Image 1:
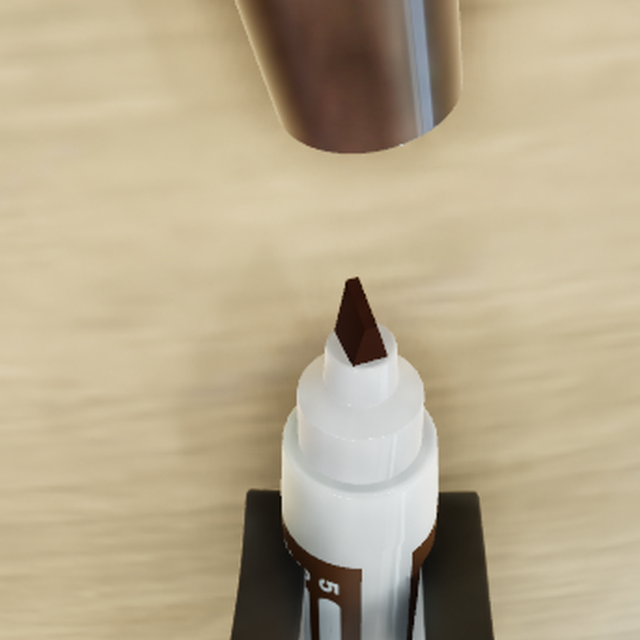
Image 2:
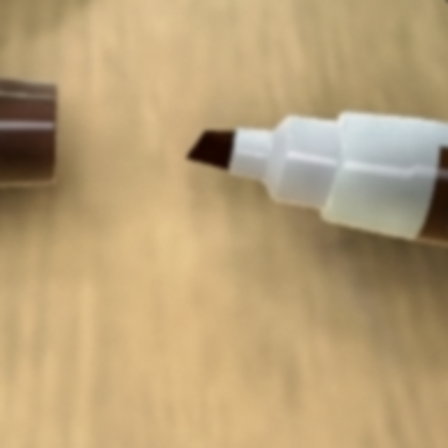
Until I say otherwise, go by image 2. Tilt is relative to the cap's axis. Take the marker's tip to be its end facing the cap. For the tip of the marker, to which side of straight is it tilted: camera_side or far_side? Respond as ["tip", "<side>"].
["tip", "far_side"]
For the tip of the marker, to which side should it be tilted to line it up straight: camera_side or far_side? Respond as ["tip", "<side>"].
["tip", "camera_side"]
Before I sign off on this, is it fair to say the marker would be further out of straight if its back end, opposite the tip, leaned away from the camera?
No
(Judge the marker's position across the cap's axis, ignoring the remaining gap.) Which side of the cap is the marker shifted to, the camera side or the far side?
The camera side, 5 mm.
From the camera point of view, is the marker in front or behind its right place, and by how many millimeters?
In front, 5 mm
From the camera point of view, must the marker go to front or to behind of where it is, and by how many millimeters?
To behind, 5 mm
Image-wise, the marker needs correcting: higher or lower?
Higher
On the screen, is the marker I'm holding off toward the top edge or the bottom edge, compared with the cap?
bottom
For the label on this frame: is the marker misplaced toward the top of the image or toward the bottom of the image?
Bottom
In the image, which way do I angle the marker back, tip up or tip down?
Tip down
